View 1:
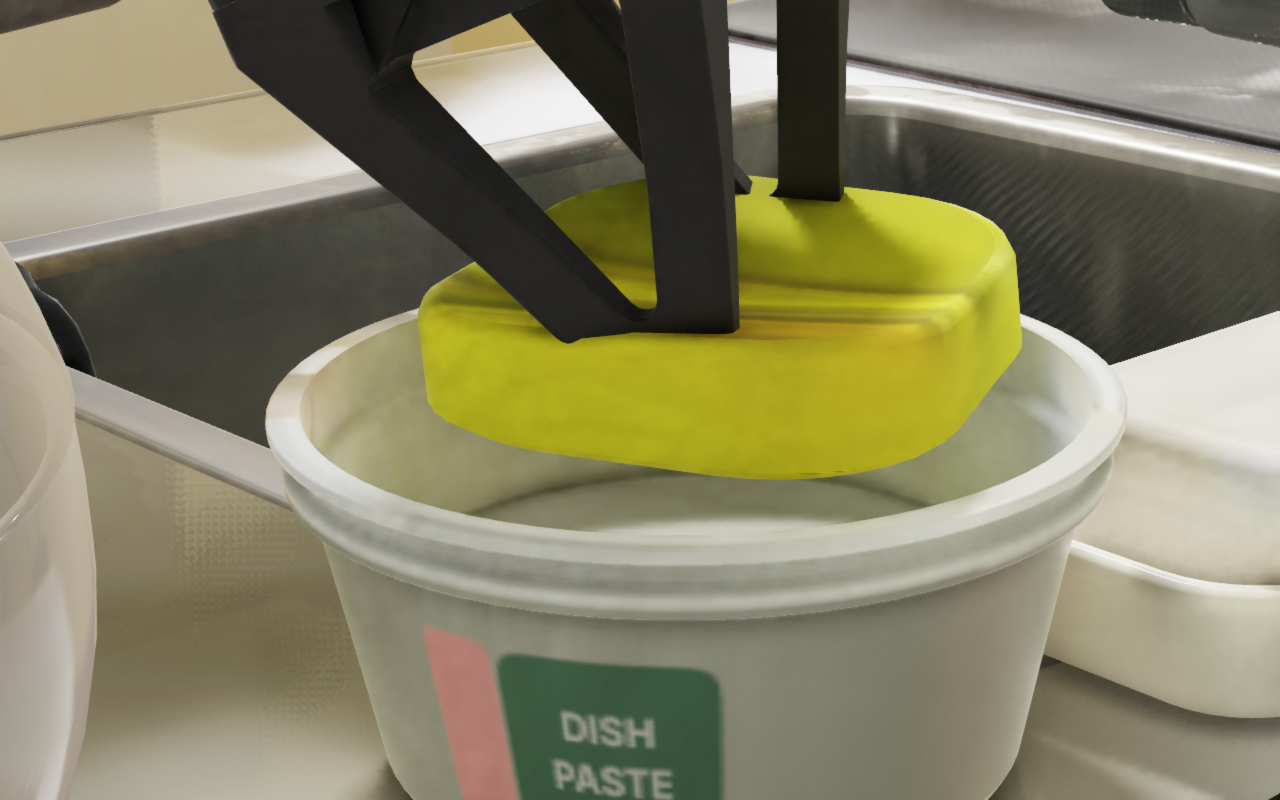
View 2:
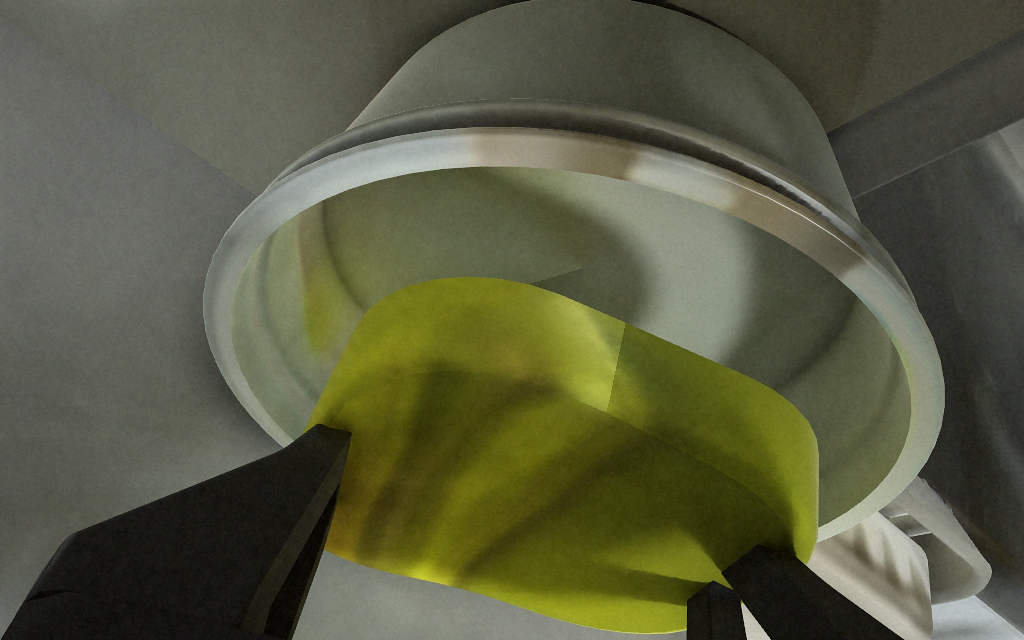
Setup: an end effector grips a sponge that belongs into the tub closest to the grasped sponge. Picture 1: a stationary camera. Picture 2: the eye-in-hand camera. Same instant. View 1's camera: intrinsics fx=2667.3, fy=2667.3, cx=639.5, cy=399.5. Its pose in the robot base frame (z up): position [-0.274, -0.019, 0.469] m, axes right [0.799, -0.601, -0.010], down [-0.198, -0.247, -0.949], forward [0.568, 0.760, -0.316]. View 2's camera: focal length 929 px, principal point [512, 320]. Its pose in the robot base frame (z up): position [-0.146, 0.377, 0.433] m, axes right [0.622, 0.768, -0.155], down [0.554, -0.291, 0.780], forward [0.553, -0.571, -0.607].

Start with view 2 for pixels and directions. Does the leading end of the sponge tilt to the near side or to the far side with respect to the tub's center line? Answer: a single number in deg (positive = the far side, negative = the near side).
1

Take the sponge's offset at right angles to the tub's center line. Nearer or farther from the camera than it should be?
farther

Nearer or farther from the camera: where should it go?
nearer

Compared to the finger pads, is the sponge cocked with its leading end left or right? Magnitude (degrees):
1 degree right
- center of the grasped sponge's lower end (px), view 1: [736, 379]
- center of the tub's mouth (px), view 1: [696, 392]
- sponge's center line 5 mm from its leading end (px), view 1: [736, 347]
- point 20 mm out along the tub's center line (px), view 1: [696, 264]
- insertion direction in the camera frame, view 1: [0.01, 0.95, 0.32]
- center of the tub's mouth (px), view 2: [556, 412]
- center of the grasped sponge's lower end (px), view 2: [548, 439]
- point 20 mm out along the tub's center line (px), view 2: [541, 512]
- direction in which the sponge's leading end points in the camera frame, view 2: [0.17, -0.77, 0.62]
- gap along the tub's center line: 2.4 mm
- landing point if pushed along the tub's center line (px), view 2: [549, 428]
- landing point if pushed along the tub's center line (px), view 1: [736, 394]

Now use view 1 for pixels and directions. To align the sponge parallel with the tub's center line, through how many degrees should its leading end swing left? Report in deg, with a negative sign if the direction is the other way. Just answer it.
1

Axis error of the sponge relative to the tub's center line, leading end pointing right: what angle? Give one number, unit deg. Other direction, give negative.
1
